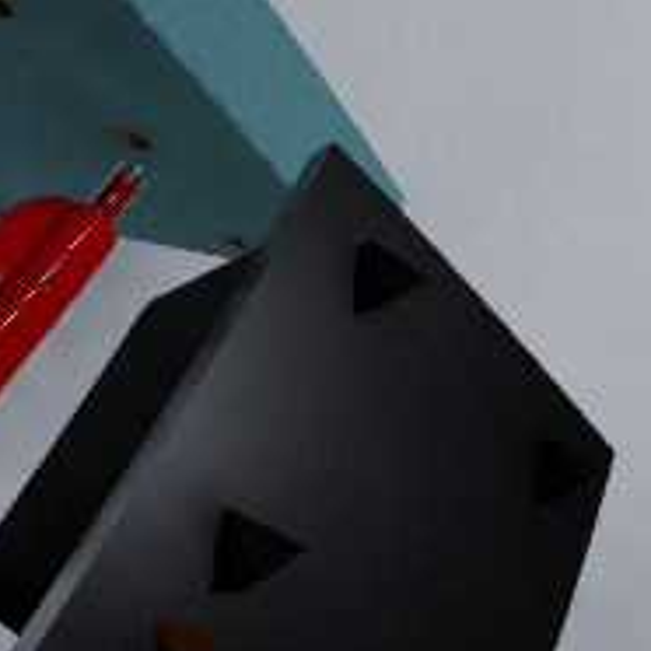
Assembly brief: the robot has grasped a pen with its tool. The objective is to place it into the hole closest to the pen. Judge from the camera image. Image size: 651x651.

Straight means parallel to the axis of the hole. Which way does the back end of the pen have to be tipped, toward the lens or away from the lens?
Away from the lens
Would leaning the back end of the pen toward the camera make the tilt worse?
Yes
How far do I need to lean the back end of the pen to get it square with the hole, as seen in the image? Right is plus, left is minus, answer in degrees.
13°
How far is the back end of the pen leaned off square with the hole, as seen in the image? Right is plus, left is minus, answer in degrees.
-13°
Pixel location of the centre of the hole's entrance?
x=130, y=139
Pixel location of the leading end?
x=136, y=168
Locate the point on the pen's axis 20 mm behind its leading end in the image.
x=64, y=258
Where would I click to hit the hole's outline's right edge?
x=149, y=148
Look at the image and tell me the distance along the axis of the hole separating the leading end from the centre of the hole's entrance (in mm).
4.6
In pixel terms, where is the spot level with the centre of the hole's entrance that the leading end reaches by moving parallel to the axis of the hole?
x=147, y=144
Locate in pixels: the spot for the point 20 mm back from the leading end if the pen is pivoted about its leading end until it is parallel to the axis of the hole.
x=87, y=277
